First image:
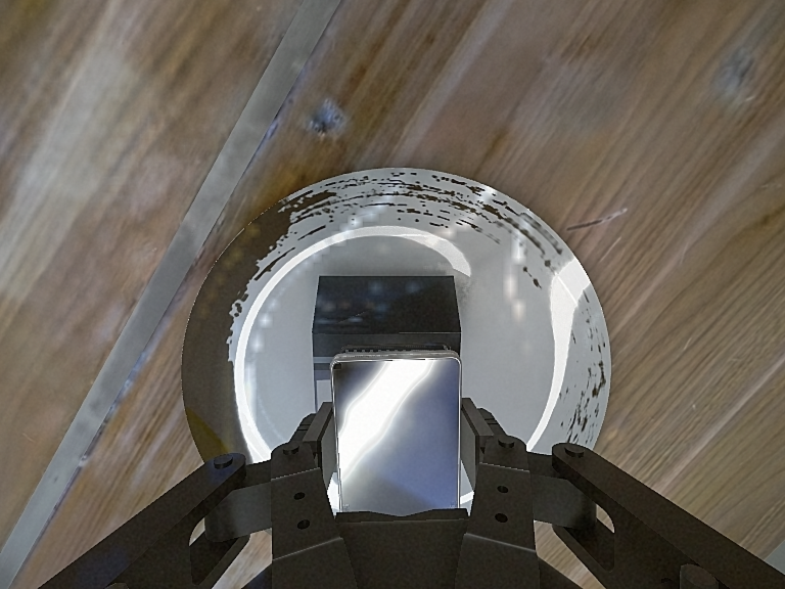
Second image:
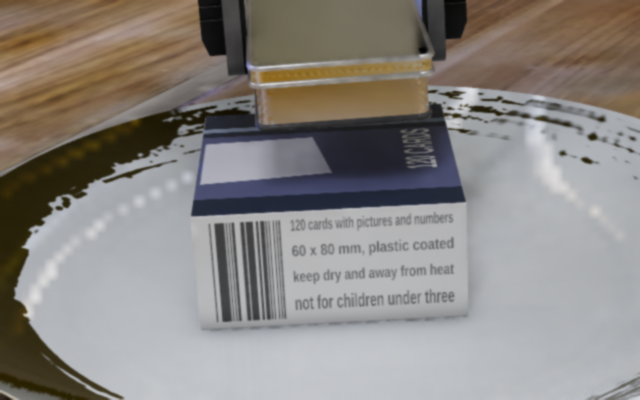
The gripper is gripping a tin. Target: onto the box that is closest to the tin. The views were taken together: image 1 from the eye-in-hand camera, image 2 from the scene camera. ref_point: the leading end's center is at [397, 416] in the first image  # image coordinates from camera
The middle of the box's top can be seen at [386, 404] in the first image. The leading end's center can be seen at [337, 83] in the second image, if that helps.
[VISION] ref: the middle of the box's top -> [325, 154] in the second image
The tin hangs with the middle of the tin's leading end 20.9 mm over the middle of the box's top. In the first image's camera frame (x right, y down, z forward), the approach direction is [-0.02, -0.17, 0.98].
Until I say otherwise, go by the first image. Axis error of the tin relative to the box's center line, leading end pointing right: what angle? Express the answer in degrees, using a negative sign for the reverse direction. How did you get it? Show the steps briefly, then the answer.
Leading end at [397, 416]
20 mm back along its center line: [398, 443]
If it were straight, that would be at [398, 443]
The difference has a component of 0.5 px left
At about 2.42 px/mm, that's 0.5 / 2.42 = 0.2 mm
Its rear end leans asin(0.2 / 20) = 1° that way, so its leading end points right
Final answer: 1

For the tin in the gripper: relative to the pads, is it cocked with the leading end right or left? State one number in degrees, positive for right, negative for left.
0

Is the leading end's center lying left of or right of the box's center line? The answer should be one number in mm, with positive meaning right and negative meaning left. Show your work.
Leading end at [397, 416], box at [386, 404]
Gap along the axis ≈ 20.9 mm
Pushed straight on, it lands at [395, 395]
Its miss has a component of 9.1 px right
Scale that way ≈ 1.86 px/mm
Offset = 9.1 / 1.86 = 4.9 mm
Final answer: 4.9

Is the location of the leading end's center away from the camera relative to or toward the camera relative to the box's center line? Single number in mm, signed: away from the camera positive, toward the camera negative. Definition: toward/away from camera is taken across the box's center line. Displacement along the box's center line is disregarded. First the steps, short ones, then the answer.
The first image: leading end at [397, 416], box at [386, 404]
The second image: leading end at [337, 83], box at [325, 154]
Let g be the gap along the axis, d the offset away from the first image's camera, and s the offset to the right in the first image
s ≈ 4.9 mm
In the first image it looks 5.5 mm out along the axis: 0.48 g + 0.88 d - 0.02 s = 5.5
In the second image it looks 21.3 mm out along the axis: 0.93 g - 0.37 d + 0.01 s = 21.3
Solving: g = 20.9 mm, d = -5.0 mm
Final answer: -5.0

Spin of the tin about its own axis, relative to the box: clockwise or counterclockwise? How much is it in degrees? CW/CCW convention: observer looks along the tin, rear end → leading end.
counterclockwise, 2 degrees

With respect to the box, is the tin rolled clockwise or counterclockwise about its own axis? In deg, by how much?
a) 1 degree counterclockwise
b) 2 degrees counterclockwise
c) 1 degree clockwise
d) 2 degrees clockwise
b

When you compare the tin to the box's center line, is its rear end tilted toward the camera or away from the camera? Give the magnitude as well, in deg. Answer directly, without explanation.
away, 1 degree

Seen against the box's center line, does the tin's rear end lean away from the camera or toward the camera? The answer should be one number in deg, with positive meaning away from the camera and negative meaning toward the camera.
1
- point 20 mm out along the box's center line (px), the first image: [387, 425]
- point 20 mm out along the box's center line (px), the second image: [322, 92]
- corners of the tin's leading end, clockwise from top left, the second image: [253, 51], [408, 40], [434, 120], [255, 133]
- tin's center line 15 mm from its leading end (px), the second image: [334, 36]
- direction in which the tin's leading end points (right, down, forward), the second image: [0.06, 0.91, 0.41]
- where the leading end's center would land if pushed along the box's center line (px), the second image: [340, 147]
